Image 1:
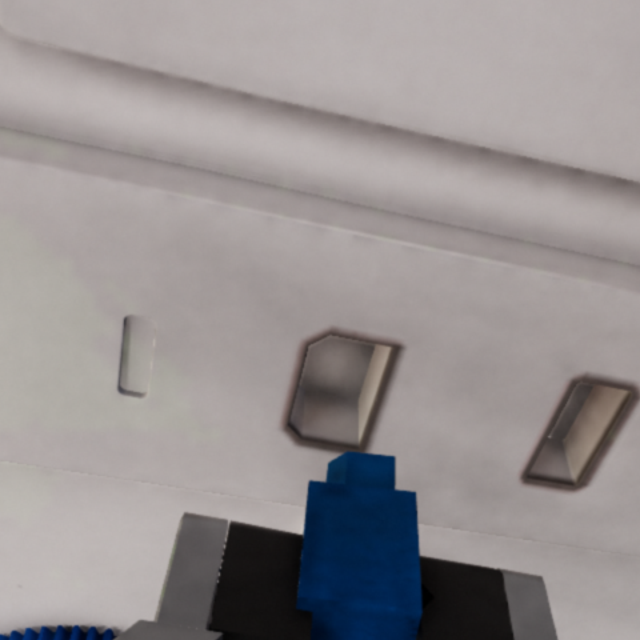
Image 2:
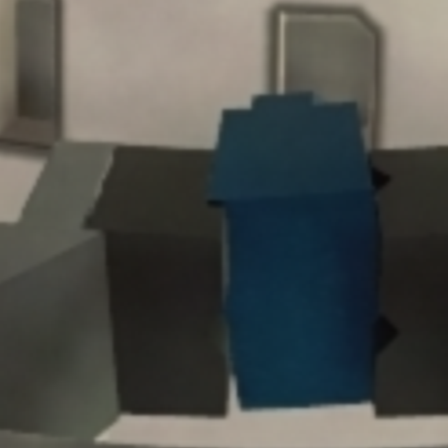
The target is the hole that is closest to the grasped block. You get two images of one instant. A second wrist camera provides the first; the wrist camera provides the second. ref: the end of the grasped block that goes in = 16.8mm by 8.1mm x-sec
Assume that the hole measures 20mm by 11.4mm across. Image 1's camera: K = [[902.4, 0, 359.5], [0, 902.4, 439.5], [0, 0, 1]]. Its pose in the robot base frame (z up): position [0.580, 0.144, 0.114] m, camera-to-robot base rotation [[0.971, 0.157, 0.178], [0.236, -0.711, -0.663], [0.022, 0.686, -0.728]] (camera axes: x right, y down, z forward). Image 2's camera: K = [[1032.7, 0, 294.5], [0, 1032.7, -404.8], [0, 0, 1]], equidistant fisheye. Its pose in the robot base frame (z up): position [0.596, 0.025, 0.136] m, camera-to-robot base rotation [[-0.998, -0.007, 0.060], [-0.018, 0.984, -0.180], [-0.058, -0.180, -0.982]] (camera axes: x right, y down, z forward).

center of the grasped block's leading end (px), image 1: (353, 504)
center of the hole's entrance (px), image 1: (337, 394)
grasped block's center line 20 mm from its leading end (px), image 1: (349, 627)
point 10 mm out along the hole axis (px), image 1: (337, 443)
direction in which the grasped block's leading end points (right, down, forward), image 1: [0.02, -0.60, 0.80]
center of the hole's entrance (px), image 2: (326, 94)
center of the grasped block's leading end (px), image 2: (300, 166)
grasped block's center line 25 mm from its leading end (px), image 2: (304, 305)
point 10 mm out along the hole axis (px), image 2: (323, 120)
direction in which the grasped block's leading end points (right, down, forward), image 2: [-0.01, 0.09, 1.00]
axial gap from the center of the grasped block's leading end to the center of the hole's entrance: 21.8 mm
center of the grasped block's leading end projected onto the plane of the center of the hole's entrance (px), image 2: (310, 102)
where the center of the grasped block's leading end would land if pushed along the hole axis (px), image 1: (351, 391)
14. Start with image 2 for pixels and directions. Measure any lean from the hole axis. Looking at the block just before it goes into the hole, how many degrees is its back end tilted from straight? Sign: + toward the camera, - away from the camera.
-5°
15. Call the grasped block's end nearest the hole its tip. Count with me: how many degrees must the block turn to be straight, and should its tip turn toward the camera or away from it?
5 degrees, away from the camera.
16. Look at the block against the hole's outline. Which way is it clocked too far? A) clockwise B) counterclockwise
B
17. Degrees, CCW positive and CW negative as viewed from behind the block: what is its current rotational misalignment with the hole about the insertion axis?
6°
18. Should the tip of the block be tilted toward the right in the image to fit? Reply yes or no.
yes
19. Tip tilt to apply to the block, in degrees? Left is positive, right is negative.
-4°
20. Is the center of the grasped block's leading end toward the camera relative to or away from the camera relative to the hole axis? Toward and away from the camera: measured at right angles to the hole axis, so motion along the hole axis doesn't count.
away
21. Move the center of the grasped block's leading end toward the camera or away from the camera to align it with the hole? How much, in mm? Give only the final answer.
toward, 1.2 mm
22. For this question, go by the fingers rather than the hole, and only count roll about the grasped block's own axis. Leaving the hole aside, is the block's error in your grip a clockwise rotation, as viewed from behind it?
No
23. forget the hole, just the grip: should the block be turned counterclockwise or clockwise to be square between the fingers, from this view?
clockwise
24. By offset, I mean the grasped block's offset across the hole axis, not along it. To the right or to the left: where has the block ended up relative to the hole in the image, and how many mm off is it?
To the left, 1.7 mm
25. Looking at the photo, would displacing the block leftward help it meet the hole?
No
